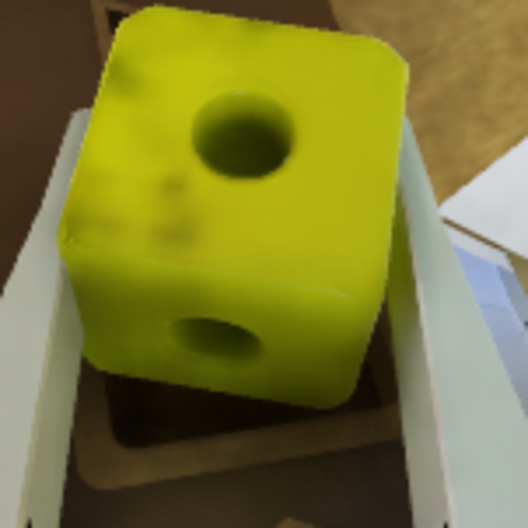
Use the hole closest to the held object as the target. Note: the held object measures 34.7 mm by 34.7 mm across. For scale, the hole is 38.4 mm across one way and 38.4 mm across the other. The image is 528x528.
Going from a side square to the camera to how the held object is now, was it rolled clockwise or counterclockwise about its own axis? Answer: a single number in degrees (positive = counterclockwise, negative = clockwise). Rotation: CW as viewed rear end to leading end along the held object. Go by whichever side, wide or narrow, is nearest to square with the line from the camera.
-7

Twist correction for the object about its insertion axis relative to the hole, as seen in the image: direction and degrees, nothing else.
counterclockwise 21°

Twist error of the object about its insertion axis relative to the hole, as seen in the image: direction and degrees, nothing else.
clockwise 21°

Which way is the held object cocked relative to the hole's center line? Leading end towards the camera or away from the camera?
away

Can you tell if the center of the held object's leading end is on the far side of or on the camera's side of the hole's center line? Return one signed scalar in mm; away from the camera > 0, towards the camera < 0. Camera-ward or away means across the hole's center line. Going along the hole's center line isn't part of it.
0

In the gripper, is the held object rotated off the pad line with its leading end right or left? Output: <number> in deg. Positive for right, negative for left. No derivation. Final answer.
-1

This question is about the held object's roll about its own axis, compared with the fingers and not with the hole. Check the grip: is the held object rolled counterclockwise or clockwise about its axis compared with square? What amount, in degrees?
9 deg clockwise

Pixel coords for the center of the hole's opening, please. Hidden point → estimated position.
[234, 308]

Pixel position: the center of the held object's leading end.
[235, 275]

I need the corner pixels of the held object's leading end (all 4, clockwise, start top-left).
[140, 152], [372, 189], [345, 417], [81, 372]

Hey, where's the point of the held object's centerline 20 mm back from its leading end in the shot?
[239, 200]

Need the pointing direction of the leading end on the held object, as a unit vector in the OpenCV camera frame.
[-0.03, 0.55, 0.83]

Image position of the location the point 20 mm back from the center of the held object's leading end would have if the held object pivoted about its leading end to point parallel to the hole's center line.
[240, 172]

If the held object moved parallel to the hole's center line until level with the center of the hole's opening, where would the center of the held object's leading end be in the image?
[234, 307]
